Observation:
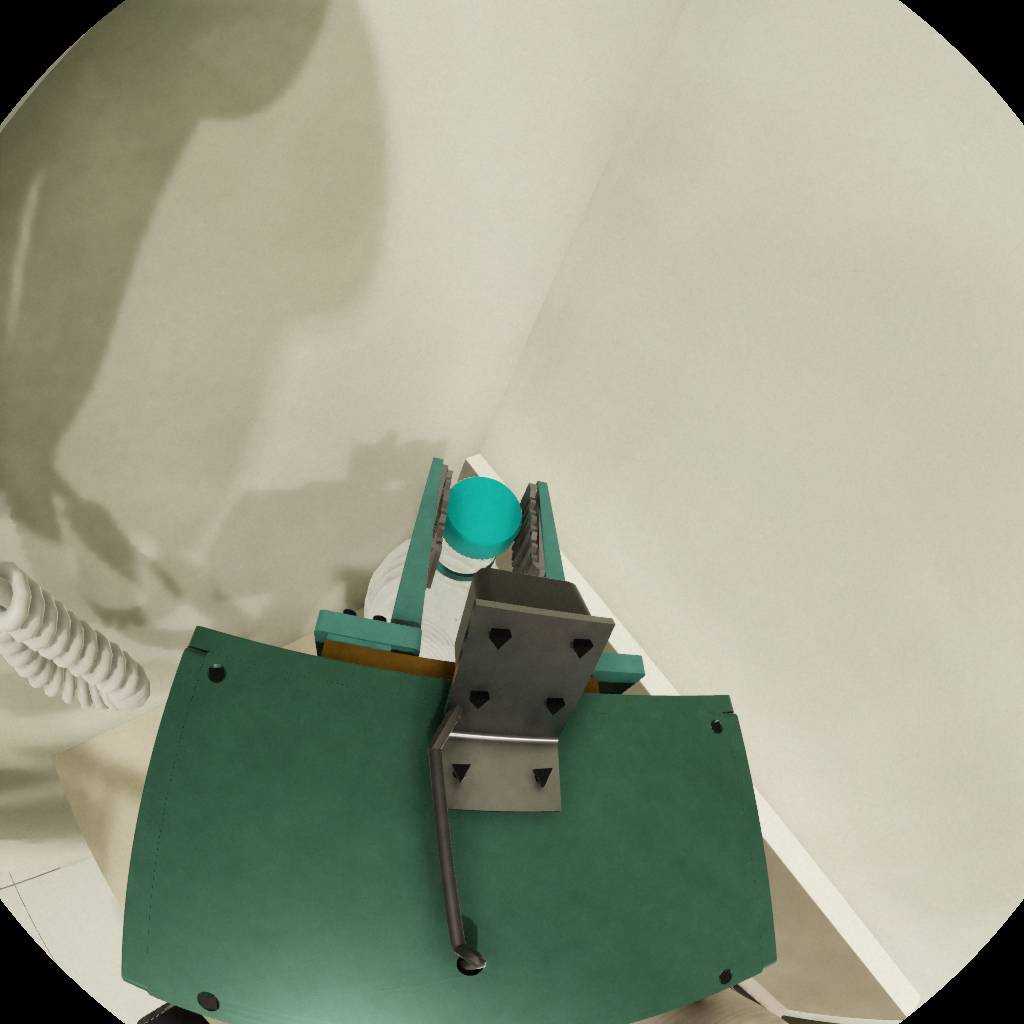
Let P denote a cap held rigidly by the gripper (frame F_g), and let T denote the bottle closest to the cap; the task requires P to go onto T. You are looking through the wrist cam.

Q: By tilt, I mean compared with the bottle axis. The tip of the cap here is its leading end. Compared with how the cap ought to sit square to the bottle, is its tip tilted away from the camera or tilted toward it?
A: Away from the camera
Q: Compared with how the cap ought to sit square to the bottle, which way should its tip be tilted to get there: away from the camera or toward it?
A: Toward it
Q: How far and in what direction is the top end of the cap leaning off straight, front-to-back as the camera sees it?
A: 8° toward the camera
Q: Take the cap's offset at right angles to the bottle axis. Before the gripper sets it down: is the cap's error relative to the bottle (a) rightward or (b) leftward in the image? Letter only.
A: a
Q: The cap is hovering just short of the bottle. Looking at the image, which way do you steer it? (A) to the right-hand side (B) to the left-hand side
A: B
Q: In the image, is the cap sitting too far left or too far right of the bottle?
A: Right
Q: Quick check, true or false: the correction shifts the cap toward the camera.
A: True
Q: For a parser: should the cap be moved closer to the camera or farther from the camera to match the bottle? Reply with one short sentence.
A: It should be moved closer to the camera.
